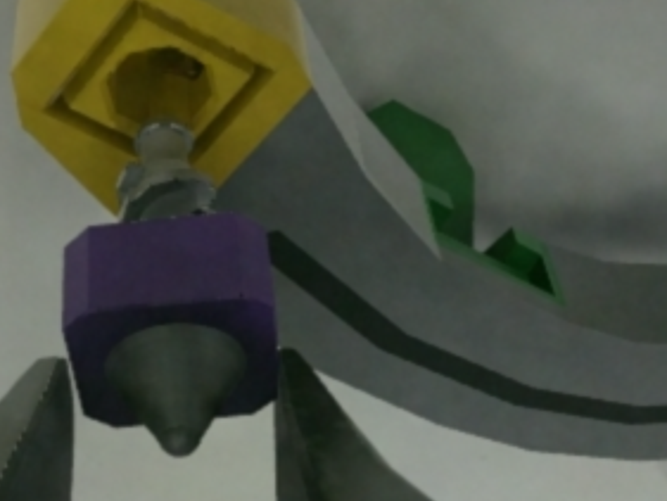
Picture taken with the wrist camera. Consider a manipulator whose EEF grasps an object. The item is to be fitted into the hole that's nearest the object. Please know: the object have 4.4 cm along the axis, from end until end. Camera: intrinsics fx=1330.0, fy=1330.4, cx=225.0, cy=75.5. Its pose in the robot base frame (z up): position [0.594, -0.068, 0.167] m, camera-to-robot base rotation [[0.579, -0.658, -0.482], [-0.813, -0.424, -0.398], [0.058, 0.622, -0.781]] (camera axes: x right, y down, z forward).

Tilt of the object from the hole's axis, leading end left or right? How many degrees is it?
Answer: left, 1°
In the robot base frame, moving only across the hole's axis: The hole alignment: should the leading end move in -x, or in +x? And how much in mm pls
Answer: +x, 3.5 mm
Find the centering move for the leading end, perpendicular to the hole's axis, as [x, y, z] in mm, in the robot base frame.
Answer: [3.5, 2.7, 0.0]
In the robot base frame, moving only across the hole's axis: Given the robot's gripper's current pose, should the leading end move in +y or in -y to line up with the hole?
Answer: +y
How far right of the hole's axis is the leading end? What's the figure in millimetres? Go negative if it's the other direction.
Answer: 0.2
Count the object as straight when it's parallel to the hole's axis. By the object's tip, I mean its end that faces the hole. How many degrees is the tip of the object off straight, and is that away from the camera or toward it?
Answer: 4°, toward the camera
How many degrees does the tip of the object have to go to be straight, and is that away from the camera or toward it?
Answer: 4°, away from the camera
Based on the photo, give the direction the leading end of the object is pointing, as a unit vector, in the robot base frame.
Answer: [0.05, 0.06, -1.00]
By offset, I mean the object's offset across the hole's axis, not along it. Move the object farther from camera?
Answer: No
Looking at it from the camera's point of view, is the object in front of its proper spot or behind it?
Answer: behind
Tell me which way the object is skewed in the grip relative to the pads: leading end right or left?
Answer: left
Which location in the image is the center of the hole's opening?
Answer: (159, 92)
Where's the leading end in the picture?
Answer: (162, 127)
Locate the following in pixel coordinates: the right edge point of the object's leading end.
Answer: (188, 125)
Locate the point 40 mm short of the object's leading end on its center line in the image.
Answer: (178, 416)
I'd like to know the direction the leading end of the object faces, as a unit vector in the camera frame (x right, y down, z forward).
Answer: [-0.07, -0.68, 0.73]
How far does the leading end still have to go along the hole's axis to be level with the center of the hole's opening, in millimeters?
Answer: 1.2 mm
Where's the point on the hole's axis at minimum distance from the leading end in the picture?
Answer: (160, 98)
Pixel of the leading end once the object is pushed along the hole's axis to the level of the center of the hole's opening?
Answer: (162, 120)
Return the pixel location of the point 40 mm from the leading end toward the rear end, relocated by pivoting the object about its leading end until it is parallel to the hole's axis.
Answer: (171, 397)
